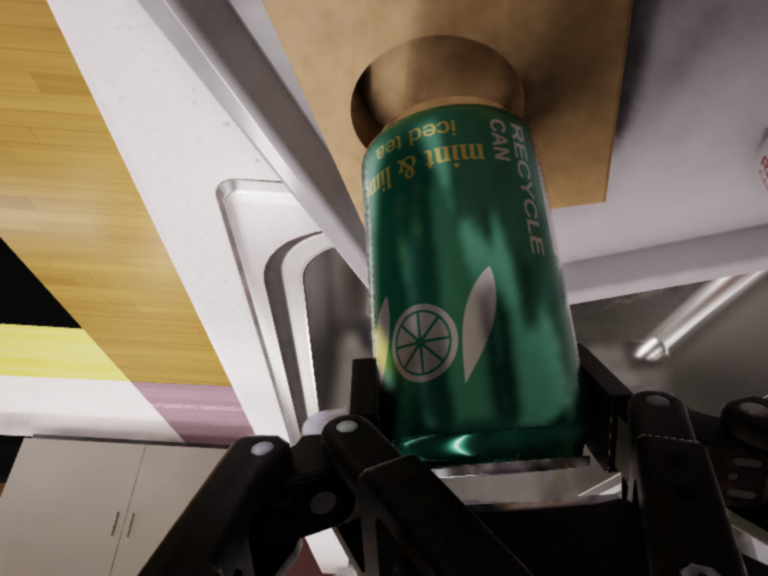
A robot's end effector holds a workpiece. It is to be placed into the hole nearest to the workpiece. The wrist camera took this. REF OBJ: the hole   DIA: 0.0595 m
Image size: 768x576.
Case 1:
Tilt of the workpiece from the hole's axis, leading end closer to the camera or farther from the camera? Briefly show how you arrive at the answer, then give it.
Leading end at (445, 140)
50 mm back along its center line: (463, 281)
If it were straight, that would be at (449, 263)
The difference has a component of 23.0 px farther from the camera
At about 1.89 px/mm, that's 23.0 / 1.89 = 12.2 mm
Its rear end leans asin(12.2 / 50) = 14° that way, so its leading end points closer to the camera
=> Closer

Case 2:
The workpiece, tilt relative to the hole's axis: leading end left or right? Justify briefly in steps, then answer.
Leading end at (445, 140)
50 mm back along its center line: (463, 281)
If it were straight, that would be at (449, 263)
The difference has a component of 14.3 px right
At about 3.43 px/mm, that's 14.3 / 3.43 = 4.2 mm
Its rear end leans asin(4.2 / 50) = 5° that way, so its leading end points left
=> Left
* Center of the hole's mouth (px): (436, 115)
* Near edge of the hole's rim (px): (433, 35)
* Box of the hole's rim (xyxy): [350, 35, 524, 175]
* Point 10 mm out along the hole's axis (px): (436, 134)
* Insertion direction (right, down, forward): [0.04, -0.85, 0.53]
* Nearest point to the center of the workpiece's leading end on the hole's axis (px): (436, 141)
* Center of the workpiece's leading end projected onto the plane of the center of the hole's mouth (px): (444, 114)
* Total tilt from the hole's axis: 15°
